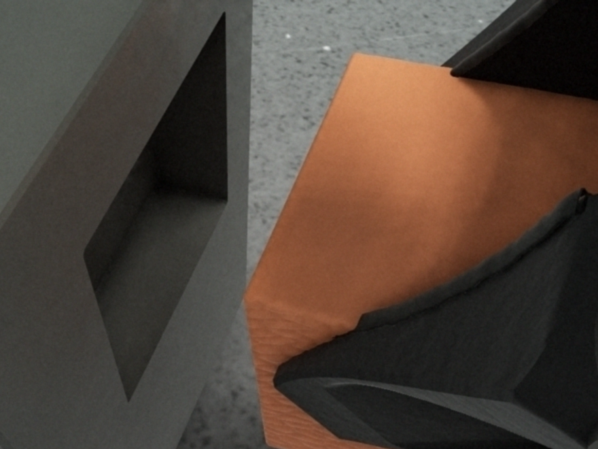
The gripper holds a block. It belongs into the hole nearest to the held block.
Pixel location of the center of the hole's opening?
(173, 221)

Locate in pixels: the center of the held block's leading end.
(305, 261)

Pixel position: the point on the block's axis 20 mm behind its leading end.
(398, 283)

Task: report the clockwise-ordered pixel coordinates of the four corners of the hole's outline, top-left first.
(225, 8), (227, 202), (128, 403), (82, 253)

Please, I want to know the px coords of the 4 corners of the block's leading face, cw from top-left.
(352, 49), (345, 239), (264, 445), (240, 297)

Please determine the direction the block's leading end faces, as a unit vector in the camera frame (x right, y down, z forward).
[-0.92, -0.26, 0.29]

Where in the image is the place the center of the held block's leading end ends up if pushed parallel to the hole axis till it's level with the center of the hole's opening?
(173, 219)

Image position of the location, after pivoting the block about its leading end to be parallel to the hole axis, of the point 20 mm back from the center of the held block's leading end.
(396, 289)

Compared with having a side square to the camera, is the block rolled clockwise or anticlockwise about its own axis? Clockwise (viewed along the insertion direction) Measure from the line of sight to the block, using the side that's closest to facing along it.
Clockwise

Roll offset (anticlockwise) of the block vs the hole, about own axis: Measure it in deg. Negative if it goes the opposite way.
-1

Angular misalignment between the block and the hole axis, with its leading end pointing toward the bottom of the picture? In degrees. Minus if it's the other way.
4

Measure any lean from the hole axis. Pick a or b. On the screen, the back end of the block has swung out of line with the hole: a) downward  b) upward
b
